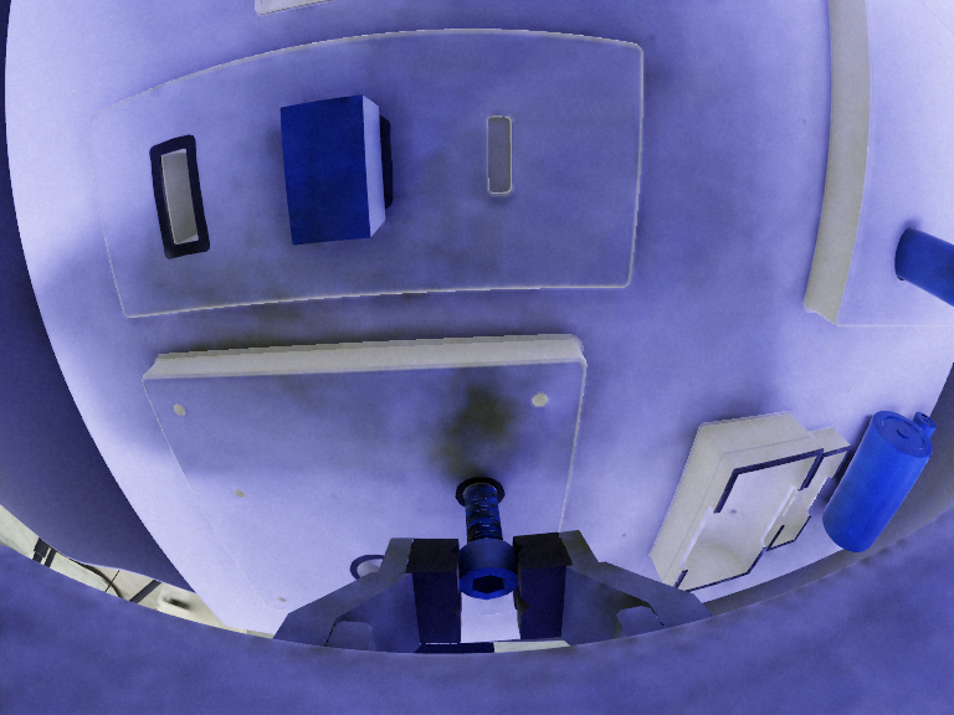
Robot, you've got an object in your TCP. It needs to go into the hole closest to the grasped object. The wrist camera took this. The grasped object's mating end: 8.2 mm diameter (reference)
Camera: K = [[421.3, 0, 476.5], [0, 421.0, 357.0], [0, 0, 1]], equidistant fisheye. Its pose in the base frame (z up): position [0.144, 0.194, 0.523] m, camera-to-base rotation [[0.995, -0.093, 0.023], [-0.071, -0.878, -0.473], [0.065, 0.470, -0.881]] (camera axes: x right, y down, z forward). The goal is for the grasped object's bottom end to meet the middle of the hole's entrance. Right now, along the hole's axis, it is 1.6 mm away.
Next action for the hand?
Swing the object's tail end 2° away from the camera, pivoting on its leading end. Move the object 1.8 mm away from the camera. Then push it straight in.
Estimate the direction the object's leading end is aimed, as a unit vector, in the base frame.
[0.01, -0.04, -1.00]
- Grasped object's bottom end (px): (480, 493)
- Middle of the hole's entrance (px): (479, 494)
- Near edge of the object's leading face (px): (479, 482)
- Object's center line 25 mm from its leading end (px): (487, 573)
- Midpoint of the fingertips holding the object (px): (486, 561)
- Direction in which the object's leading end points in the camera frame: [-0.05, -0.43, 0.90]
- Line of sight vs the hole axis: 47°
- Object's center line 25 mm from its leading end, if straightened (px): (488, 575)
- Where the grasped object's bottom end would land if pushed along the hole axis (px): (480, 489)
